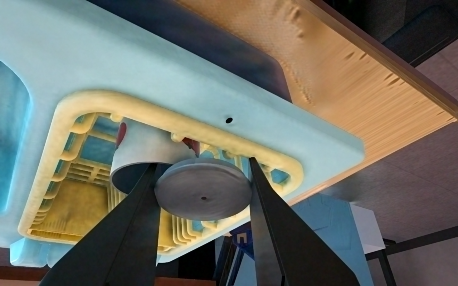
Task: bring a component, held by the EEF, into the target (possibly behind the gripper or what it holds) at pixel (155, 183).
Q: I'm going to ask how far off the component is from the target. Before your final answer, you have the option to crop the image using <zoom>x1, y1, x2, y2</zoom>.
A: <zoom>100, 6, 380, 286</zoom>
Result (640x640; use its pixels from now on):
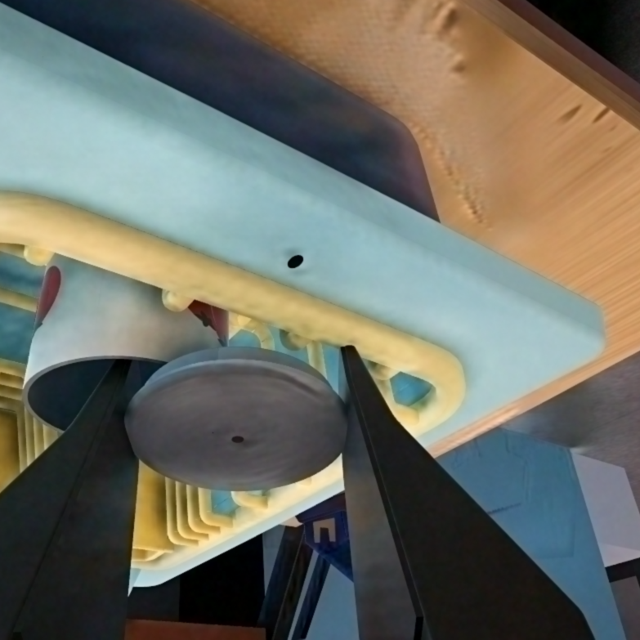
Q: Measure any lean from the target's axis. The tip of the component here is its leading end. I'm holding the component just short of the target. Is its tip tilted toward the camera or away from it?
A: Away from the camera.
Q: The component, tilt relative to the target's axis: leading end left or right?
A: Right
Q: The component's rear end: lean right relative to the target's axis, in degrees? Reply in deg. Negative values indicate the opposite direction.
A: -3
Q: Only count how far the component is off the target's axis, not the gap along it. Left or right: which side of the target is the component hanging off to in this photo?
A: right
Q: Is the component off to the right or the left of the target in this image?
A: The right
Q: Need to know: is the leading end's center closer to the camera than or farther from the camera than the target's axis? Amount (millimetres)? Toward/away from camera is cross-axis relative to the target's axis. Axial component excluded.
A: Closer, 11.0 mm
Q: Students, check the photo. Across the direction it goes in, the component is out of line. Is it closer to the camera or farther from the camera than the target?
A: Closer
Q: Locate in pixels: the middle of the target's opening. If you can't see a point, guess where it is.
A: [126, 404]
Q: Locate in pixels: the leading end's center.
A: [239, 408]
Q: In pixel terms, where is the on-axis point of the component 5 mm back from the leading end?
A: [238, 428]
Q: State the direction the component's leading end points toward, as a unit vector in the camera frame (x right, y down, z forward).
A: [-0.03, -0.73, 0.68]
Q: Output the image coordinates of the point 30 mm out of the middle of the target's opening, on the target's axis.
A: [114, 539]
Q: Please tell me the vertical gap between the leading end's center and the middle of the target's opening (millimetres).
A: 5.9 mm
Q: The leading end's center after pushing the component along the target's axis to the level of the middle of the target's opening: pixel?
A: [238, 383]
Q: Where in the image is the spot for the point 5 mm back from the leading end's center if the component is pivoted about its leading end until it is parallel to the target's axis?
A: [239, 430]
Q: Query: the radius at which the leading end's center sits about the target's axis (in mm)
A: 26.5 mm
